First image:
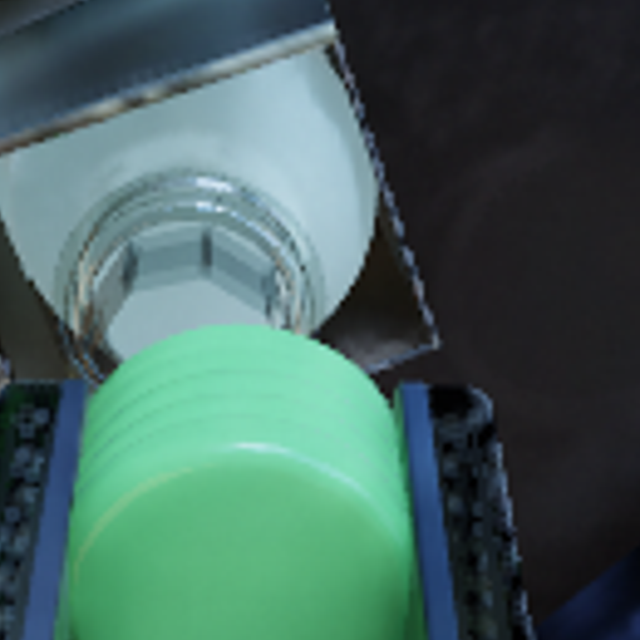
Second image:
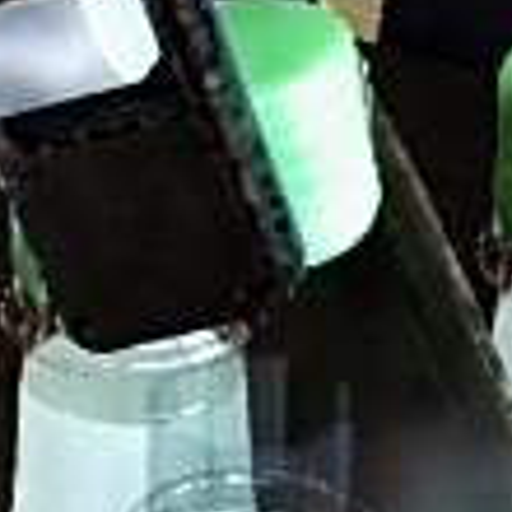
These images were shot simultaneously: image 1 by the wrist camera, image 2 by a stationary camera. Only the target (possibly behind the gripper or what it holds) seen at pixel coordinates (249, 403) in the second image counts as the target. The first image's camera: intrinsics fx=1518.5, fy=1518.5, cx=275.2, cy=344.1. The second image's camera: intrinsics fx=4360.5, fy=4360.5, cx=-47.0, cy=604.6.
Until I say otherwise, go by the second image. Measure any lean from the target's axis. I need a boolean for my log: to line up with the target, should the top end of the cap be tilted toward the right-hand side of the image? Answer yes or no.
yes

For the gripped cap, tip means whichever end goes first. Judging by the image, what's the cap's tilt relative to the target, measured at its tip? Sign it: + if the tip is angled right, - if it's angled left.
9°

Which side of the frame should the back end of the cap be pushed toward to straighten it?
Right

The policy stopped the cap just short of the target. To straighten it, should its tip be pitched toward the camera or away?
Its tip should be pitched away from the camera.

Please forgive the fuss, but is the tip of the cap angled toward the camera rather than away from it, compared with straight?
Yes

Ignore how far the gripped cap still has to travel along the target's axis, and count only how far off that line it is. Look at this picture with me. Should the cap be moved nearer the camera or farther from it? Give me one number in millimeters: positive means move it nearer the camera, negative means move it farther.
-4.2 mm

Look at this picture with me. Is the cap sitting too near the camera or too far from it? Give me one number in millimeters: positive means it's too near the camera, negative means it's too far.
+4.2 mm

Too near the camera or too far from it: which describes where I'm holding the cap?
Too near the camera.

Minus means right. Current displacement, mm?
0.9 mm

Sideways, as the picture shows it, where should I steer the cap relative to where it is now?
Further right

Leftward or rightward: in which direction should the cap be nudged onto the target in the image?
Rightward
